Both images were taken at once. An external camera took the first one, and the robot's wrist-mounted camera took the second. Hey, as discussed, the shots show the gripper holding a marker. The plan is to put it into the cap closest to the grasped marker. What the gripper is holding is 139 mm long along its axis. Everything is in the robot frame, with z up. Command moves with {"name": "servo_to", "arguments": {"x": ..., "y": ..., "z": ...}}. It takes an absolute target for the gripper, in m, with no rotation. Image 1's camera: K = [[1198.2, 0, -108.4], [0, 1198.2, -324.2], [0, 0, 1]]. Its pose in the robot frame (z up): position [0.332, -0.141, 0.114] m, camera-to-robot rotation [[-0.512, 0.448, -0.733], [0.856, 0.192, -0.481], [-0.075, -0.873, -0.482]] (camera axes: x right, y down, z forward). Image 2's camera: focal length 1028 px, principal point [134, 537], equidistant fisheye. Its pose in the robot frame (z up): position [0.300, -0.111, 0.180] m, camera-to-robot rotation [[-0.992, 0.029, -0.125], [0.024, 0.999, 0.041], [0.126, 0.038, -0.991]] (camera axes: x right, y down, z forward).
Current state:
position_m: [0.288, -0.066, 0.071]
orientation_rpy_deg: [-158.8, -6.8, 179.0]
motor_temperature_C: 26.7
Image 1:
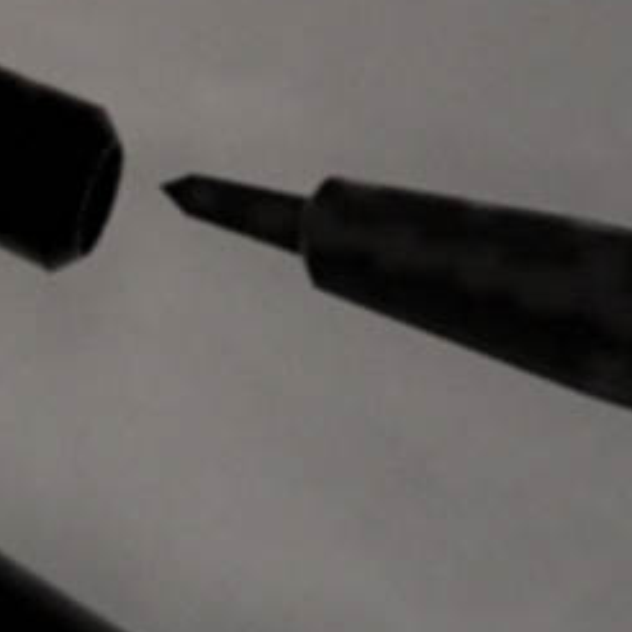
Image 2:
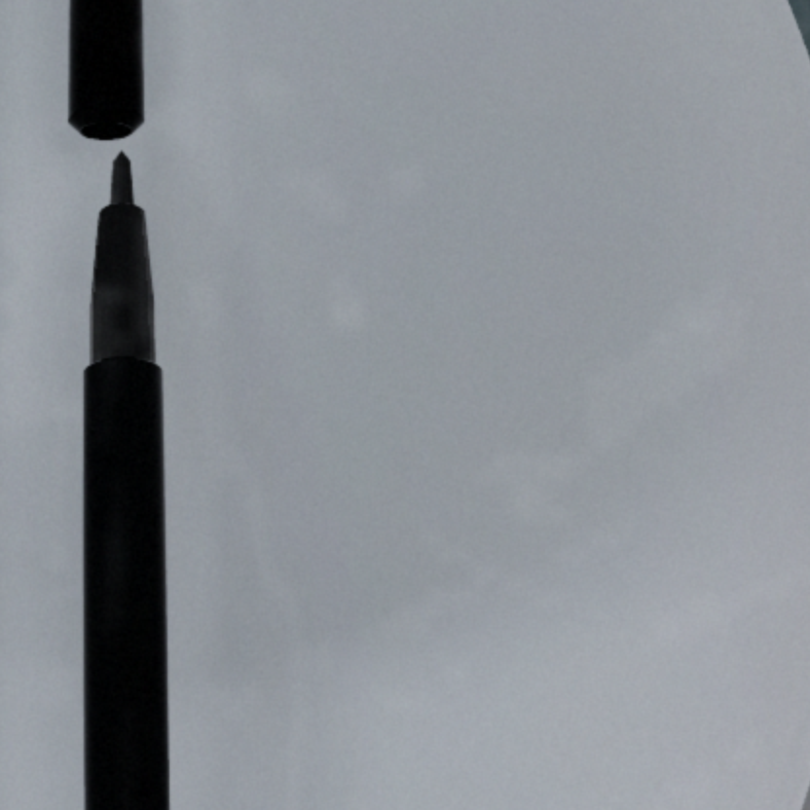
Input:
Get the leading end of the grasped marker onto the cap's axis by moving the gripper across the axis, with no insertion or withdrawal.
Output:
{"name": "servo_to", "arguments": {"x": 0.290, "y": -0.066, "z": 0.070}}
